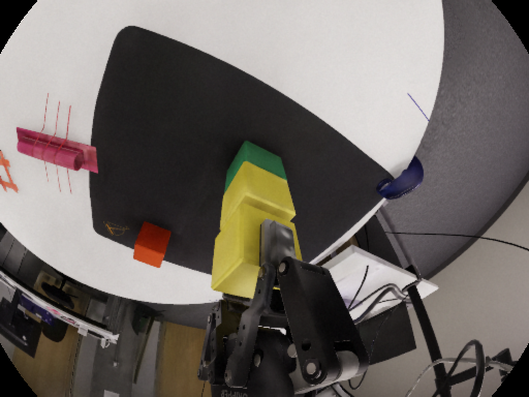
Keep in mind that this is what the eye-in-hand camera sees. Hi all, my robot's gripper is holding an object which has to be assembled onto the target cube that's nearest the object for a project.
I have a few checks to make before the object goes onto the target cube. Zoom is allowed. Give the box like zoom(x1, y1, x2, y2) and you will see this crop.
zoom(180, 150, 340, 310)
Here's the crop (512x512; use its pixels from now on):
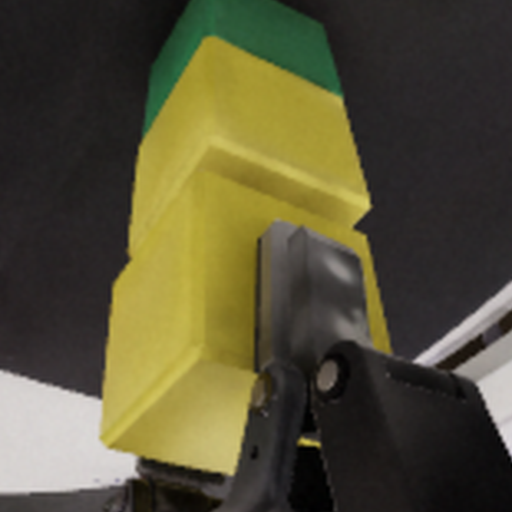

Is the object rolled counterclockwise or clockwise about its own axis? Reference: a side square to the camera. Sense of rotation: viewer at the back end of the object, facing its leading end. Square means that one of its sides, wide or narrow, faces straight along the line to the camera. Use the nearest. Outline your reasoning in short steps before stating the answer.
Across its leading end, its midline runs from (152, 227) to (313, 285)
Square to the camera, that would run from (143, 261) to (330, 254)
So it's rolled about 32° clockwise
Answer: Clockwise

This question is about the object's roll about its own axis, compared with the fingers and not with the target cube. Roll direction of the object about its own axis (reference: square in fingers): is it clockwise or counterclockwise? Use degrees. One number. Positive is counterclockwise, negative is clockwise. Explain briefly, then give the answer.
Across its leading end, its midline runs from (152, 227) to (313, 285)
Square in the fingers, that would run from (151, 228) to (313, 285)
So it's rolled about 0°
Answer: 0

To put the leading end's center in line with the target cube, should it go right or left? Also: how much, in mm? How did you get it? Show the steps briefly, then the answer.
Leading end at (237, 258), target cube at (246, 236)
Gap along the axis ≈ 5.6 mm
Pushed straight on, it lands at (236, 242)
Its miss has a component of 10.8 px left
Scale that way ≈ 3.77 px/mm
Offset = 10.8 / 3.77 = 2.9 mm
Answer: Right, 2.9 mm

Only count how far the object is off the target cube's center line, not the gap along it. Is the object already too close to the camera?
No

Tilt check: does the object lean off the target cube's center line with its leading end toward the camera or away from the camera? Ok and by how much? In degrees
0°

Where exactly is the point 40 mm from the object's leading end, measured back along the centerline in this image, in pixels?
(243, 393)

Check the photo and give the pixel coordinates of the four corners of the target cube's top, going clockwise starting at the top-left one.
(208, 139), (373, 208), (275, 309), (126, 260)

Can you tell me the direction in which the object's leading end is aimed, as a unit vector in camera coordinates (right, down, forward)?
[-0.07, -0.65, 0.76]

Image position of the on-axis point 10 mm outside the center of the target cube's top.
(248, 265)

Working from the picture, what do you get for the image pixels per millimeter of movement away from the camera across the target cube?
2.6

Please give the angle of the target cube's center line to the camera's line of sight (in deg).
47°

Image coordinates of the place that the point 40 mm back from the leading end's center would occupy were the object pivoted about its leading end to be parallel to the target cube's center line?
(244, 393)
